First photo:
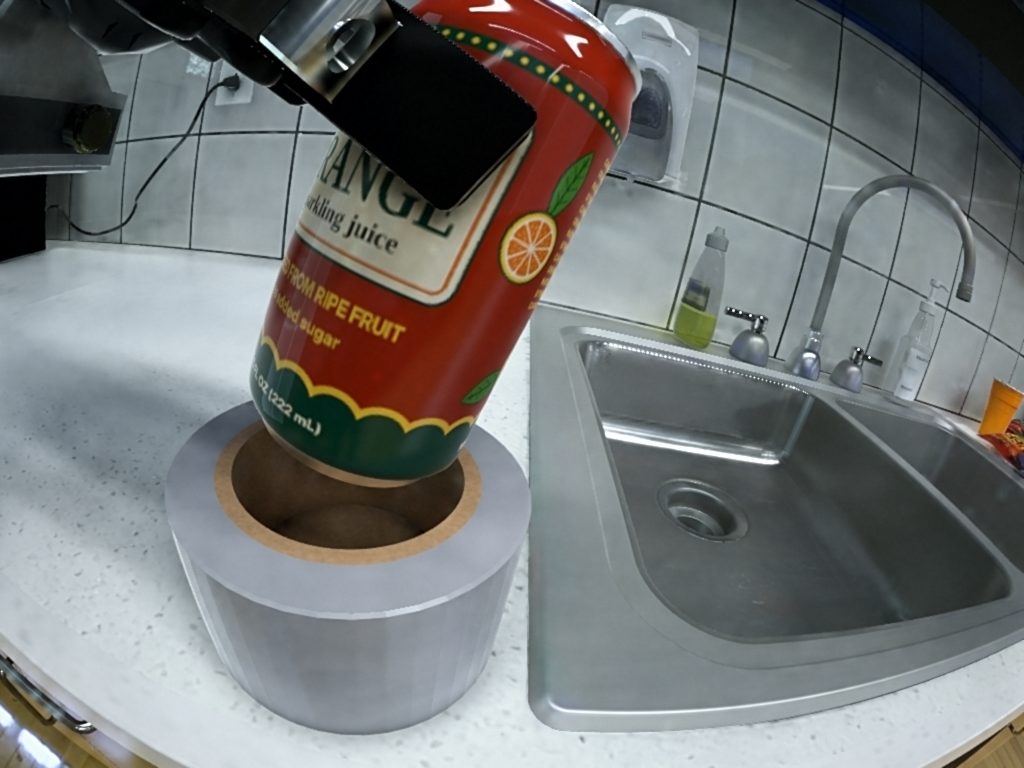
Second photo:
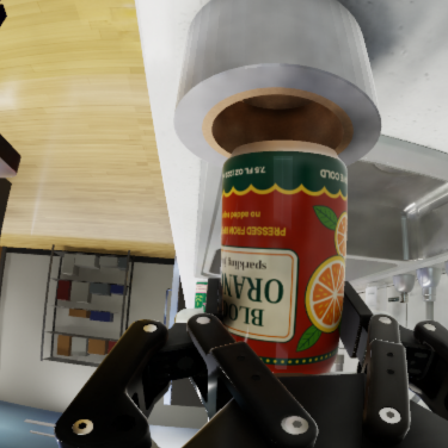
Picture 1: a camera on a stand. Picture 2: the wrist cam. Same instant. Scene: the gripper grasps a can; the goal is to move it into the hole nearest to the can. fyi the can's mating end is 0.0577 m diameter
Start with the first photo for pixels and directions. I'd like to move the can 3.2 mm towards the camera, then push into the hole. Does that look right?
Not yet. Swing the can's tail end 16° left, pivoting on its leading end. Then make that move, and guide it straight in.
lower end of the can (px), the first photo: [349, 427]
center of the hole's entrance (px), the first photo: [348, 465]
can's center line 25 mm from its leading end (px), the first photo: [382, 342]
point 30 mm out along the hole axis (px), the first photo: [351, 359]
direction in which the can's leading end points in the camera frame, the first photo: [-0.45, 0.85, 0.29]
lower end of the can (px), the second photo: [284, 152]
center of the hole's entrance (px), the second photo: [277, 135]
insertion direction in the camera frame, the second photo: [0.07, -0.99, 0.15]
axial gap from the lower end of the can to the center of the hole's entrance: 10.0 mm
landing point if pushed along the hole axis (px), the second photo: [284, 134]
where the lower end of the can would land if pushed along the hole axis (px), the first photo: [348, 458]
